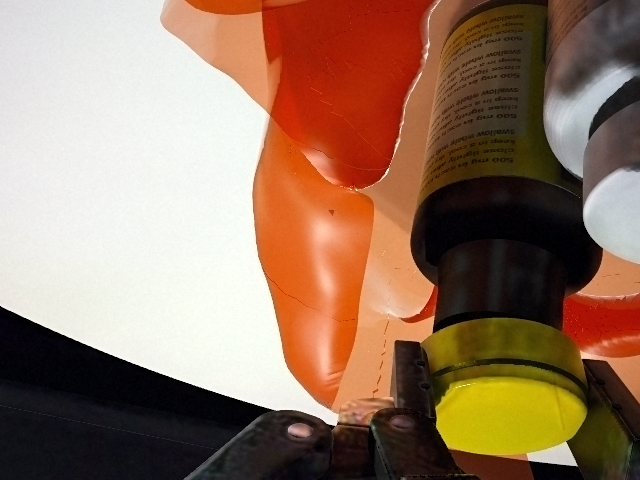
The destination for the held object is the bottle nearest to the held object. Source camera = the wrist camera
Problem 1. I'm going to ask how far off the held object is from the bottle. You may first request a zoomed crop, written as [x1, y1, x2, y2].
[380, 220, 640, 480]
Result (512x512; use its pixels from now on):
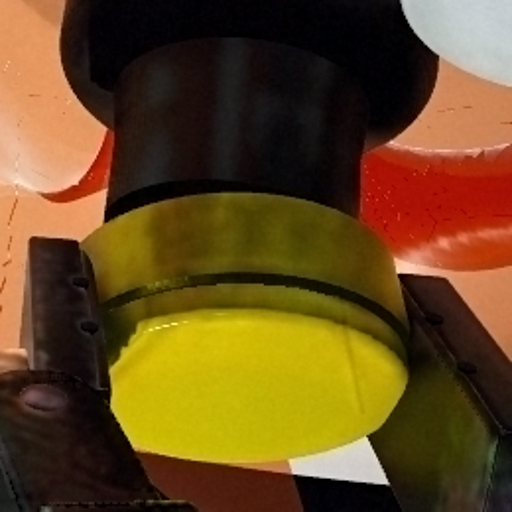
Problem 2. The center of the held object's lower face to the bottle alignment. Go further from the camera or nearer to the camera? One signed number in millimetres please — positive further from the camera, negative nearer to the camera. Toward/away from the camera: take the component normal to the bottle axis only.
0.2
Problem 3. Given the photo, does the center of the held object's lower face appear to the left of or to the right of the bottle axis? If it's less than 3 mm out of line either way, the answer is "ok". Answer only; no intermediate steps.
ok
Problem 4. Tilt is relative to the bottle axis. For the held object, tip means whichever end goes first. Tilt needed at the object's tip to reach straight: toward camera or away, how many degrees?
Toward, 6.9°
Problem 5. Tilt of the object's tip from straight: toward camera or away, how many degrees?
Away, 6.9°
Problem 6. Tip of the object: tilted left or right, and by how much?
Left by 7.9°
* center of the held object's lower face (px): [226, 283]
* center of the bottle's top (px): [228, 239]
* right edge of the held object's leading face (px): [394, 283]
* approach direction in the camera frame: [0.21, -0.83, 0.52]
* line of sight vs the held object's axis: 59.4 degrees
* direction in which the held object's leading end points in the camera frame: [0.09, -0.76, 0.65]
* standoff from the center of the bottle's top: 6.1 mm
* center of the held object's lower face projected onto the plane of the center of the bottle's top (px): [229, 239]
